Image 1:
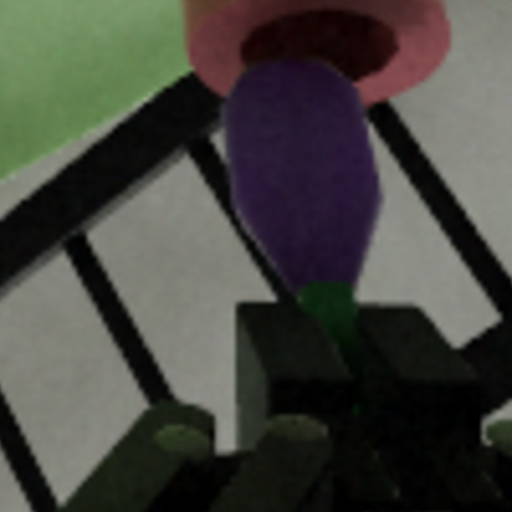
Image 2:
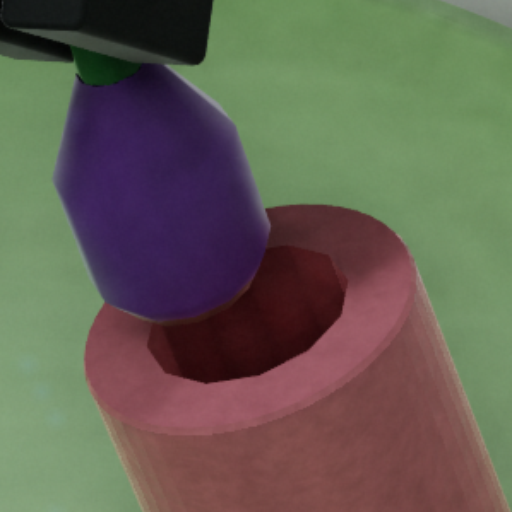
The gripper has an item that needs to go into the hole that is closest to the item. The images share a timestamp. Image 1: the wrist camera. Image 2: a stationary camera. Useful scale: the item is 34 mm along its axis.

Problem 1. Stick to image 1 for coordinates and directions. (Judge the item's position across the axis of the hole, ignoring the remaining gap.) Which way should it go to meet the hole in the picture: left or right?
Right
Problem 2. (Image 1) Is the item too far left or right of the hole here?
left
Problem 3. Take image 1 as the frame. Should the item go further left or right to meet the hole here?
right
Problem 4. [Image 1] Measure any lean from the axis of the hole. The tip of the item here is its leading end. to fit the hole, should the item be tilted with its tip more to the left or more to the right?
right
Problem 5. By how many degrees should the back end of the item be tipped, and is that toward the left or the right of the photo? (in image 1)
2°, toward the left.
